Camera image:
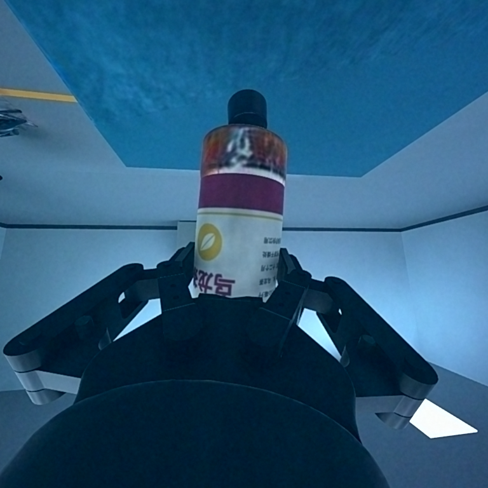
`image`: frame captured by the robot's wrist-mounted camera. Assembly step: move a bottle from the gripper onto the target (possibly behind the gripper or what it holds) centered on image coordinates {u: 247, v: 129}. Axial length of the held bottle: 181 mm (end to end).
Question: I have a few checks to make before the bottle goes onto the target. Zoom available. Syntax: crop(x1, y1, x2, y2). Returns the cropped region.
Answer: crop(150, 60, 360, 270)
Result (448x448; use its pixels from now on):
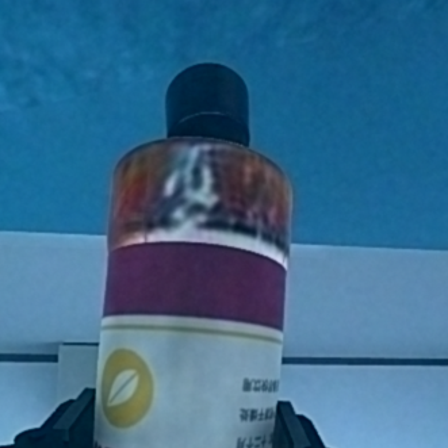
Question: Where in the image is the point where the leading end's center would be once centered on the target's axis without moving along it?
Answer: [209, 182]
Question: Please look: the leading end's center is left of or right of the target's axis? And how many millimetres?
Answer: Left, 2.3 mm
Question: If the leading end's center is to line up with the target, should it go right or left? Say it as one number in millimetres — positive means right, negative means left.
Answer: 2.3
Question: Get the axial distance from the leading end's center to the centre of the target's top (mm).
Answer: 14.0 mm
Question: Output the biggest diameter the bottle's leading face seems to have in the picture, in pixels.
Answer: 168 px
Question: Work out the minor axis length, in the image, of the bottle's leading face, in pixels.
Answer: 80 px
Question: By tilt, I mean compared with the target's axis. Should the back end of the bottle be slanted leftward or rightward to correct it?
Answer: It should be slanted rightward.
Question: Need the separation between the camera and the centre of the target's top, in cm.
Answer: 16.9 cm
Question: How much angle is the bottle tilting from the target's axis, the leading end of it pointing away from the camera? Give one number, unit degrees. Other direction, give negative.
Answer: -13
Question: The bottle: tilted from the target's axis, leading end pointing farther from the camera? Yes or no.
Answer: No
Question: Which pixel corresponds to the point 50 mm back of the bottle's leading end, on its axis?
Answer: [191, 322]
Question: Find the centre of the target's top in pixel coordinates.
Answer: [208, 147]
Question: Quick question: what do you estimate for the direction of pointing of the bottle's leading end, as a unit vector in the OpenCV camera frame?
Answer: [0.08, -0.99, -0.06]
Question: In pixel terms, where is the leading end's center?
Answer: [202, 181]
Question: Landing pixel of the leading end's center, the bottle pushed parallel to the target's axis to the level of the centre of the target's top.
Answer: [201, 146]
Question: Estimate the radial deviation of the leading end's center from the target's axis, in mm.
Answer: 2.3 mm
